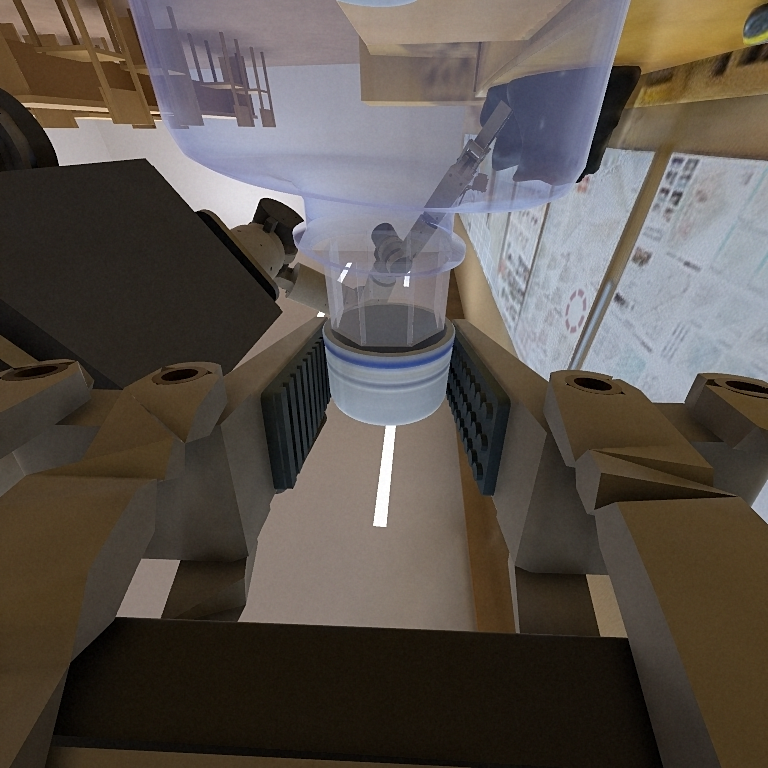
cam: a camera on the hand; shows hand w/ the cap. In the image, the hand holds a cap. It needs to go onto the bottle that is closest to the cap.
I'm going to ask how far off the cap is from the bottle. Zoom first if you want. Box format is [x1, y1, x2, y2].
[300, 250, 500, 450]
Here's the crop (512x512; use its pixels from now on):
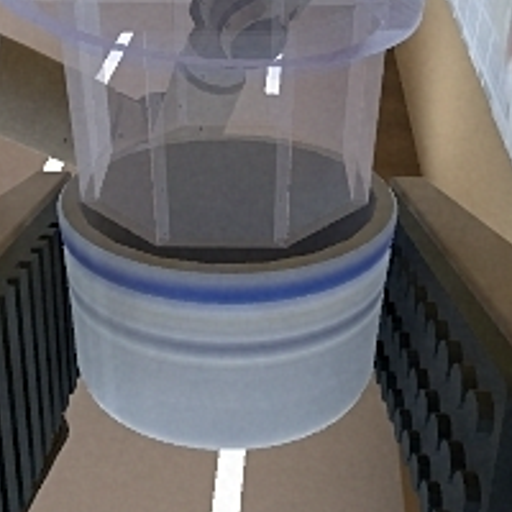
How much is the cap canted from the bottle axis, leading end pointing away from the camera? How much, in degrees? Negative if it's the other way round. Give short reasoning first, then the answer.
Leading end at (227, 192)
20 mm back along its center line: (225, 354)
If it were straight, that would be at (227, 348)
The difference has a component of 7.1 px toward the camera
At about 5.43 px/mm, that's 7.1 / 5.43 = 1.3 mm
Its rear end leans asin(1.3 / 20) = 4° that way, so its leading end points away from the camera
Final answer: 4
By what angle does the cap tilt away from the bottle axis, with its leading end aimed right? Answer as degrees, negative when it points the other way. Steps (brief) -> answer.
Leading end at (227, 192)
20 mm back along its center line: (225, 354)
If it were straight, that would be at (227, 348)
The difference has a component of 2.7 px left
At about 8.7 px/mm, that's 2.7 / 8.7 = 0.3 mm
Its rear end leans asin(0.3 / 20) = 1° that way, so its leading end points right
Final answer: 1
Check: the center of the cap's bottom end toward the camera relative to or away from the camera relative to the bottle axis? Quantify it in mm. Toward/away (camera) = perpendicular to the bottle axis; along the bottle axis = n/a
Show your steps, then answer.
Leading end at (227, 192), bottle at (226, 175)
Gap along the axis ≈ 2.6 mm
Pushed straight on, it lands at (227, 168)
Its miss has a component of 7.5 px away from the camera
Scale that way ≈ 4.63 px/mm
Offset = 7.5 / 4.63 = 1.6 mm
Final answer: Away, 1.6 mm
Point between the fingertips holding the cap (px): (228, 259)
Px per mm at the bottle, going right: 10.3
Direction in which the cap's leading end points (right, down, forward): [0.00, -0.83, -0.56]
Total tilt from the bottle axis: 4 degrees
